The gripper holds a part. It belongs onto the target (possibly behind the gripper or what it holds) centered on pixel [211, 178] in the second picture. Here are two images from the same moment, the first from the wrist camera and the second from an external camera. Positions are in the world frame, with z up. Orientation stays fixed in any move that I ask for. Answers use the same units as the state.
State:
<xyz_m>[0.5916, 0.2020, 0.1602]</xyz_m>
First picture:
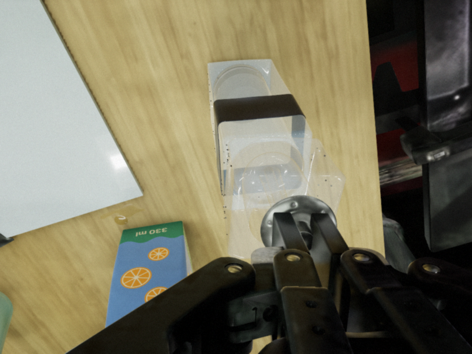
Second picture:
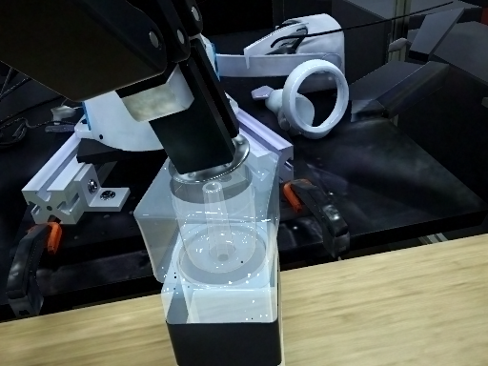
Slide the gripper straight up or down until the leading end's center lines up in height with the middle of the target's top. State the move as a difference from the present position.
[0.0000, 0.0000, -0.0070]

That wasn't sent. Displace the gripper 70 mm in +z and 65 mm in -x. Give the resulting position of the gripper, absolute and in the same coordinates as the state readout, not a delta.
[0.5266, 0.2020, 0.2302]
